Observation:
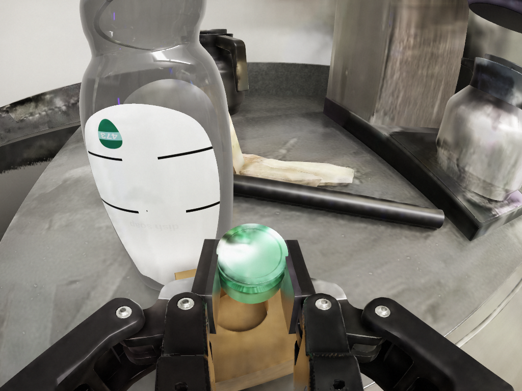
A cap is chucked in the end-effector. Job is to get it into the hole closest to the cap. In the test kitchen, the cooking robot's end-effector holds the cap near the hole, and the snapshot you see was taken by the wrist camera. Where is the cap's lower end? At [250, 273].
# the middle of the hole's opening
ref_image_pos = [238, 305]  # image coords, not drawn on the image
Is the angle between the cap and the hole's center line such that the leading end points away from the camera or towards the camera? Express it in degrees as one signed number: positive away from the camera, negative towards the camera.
+10
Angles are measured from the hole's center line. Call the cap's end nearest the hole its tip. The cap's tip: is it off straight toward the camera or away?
Away, by 10°.
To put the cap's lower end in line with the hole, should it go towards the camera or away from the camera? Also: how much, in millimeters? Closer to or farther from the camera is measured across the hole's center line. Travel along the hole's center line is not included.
0.6 mm towards
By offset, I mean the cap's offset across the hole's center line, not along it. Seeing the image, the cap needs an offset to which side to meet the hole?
The left
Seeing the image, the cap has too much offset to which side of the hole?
The right
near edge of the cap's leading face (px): [251, 304]
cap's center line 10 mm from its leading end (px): [251, 263]
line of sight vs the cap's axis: 27°
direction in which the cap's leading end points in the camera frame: [-0.05, 0.70, 0.71]
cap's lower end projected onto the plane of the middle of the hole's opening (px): [250, 304]
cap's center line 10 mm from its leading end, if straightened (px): [251, 260]
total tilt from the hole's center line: 10°
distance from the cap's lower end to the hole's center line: 6.4 mm
